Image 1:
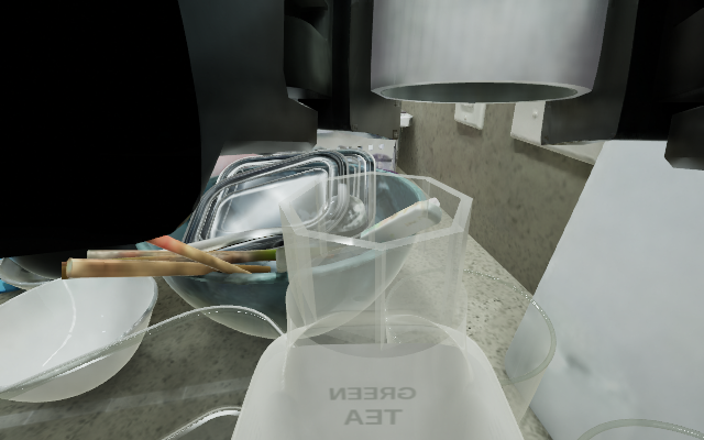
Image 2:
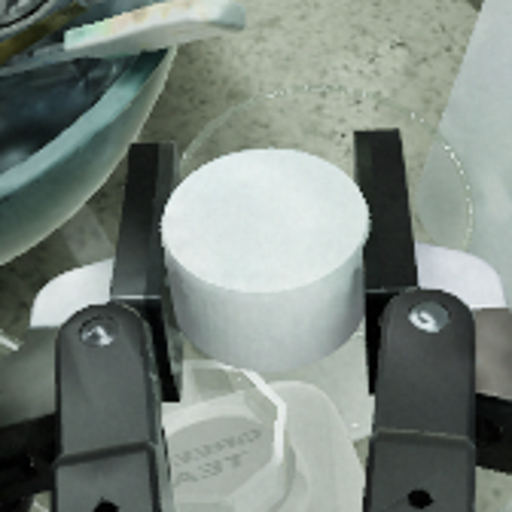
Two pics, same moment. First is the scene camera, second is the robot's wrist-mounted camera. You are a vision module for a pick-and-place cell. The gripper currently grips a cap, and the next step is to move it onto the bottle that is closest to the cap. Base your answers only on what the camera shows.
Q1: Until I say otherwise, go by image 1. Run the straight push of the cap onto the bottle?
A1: Not yet. Swing the cap's tail end 12 degrees nearer to the camera, pivoting on its lower end. Move the cap 12 mm to the left and 16 mm nearer to the camera. Then guide it straight on.
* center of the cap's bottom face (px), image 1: (470, 95)
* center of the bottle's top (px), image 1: (375, 200)
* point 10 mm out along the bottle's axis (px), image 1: (375, 121)
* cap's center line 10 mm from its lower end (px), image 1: (479, 20)
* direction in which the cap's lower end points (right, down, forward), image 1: [-0.03, 0.97, 0.25]
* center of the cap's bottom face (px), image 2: (270, 293)
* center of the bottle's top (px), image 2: (208, 429)
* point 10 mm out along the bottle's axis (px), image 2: (202, 401)
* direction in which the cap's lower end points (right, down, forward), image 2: [0.05, 0.72, 0.69]
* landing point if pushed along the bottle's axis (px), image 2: (273, 328)
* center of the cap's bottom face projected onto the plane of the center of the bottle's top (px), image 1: (462, 167)
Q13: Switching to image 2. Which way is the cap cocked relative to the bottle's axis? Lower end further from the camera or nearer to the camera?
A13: nearer
